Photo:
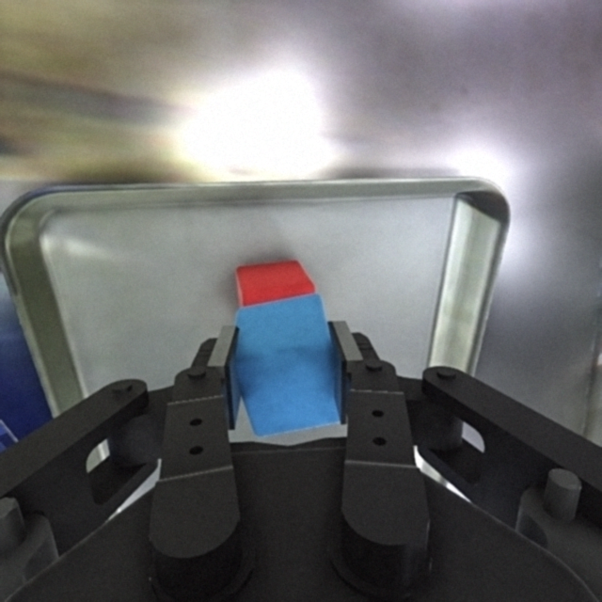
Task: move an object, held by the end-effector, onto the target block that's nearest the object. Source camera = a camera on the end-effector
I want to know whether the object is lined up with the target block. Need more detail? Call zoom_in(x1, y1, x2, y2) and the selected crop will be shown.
zoom_in(120, 180, 390, 450)
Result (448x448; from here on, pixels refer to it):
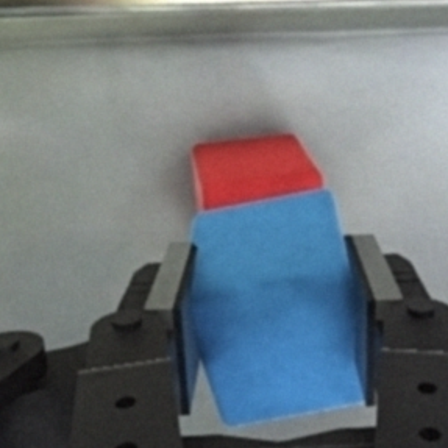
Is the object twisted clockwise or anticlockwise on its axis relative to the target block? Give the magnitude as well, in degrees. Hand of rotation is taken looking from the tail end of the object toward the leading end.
9.8 degrees anticlockwise
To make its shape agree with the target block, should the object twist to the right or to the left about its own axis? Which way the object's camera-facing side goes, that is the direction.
right
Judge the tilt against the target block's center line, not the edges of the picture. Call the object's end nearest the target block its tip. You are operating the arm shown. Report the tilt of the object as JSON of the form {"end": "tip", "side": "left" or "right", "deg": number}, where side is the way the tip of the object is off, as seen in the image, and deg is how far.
{"end": "tip", "side": "right", "deg": 10.5}
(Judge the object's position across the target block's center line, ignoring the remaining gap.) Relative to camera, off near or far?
Near
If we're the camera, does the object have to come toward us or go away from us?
away from us
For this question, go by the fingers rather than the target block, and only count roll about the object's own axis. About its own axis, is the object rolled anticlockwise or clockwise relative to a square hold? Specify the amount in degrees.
10.2 degrees anticlockwise
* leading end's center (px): (277, 261)
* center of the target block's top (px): (268, 241)
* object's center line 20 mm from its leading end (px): (279, 309)
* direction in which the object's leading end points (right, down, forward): [-0.05, -0.47, 0.88]
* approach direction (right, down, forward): [-0.24, -0.43, 0.87]
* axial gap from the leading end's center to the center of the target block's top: 30.8 mm
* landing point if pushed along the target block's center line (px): (255, 207)
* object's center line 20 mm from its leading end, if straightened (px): (295, 306)
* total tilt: 10.7 degrees
